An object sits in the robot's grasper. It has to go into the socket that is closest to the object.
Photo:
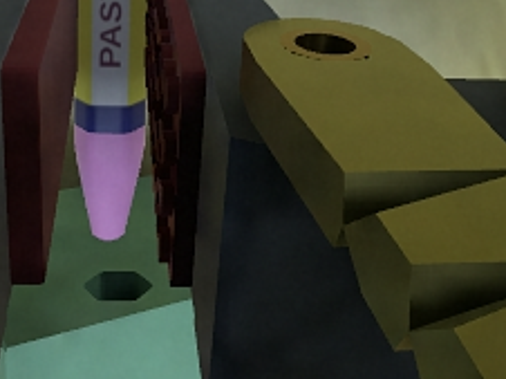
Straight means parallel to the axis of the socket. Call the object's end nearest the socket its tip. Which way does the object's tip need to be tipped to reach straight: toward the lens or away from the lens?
Toward the lens, by 3°.

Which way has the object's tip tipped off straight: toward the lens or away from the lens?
Away from the lens, by 3°.

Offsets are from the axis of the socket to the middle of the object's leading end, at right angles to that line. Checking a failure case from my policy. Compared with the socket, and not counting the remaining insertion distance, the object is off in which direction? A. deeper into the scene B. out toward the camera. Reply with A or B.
B

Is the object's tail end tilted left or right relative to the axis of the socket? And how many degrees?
Right, 1°

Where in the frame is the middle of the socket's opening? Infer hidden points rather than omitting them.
(117, 285)

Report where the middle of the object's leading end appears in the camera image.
(108, 235)

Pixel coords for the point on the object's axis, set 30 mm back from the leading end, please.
(111, 59)

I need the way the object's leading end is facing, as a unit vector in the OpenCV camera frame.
[-0.03, 0.98, 0.21]

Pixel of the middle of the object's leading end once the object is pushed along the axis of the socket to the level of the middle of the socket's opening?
(107, 305)

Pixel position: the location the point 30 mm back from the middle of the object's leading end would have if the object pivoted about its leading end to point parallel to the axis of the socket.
(108, 57)
